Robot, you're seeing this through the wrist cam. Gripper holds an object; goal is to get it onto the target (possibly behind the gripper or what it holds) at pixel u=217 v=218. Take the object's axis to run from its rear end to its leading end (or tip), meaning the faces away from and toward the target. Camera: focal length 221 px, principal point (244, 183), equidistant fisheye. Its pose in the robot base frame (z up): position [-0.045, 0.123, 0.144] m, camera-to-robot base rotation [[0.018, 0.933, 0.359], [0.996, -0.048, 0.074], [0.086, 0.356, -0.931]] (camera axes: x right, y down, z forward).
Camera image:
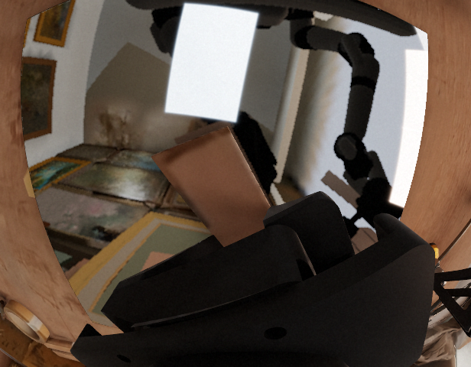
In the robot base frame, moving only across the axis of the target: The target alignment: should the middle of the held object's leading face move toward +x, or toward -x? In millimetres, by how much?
10.0 mm +x
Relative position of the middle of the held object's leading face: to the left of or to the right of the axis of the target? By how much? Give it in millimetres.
14.5 mm right
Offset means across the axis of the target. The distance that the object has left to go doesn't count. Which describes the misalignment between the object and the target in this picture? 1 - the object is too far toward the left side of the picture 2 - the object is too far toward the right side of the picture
2
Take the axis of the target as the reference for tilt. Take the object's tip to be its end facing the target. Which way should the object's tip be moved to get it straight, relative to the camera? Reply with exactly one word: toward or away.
away
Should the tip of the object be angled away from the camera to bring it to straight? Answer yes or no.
yes
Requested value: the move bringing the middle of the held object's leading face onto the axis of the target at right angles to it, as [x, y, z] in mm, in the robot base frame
[10.0, -14.7, 0.0]
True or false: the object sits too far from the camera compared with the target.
False
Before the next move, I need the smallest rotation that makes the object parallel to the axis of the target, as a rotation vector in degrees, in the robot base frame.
[0, -5, 0]
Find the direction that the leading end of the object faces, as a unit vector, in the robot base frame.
[-0.08, -0.01, -1.00]
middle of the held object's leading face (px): (239, 220)
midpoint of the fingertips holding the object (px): (247, 228)
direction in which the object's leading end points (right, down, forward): [-0.09, -0.43, 0.90]
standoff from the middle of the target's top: 22.0 mm
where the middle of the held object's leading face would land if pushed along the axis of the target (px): (237, 204)
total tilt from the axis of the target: 5°
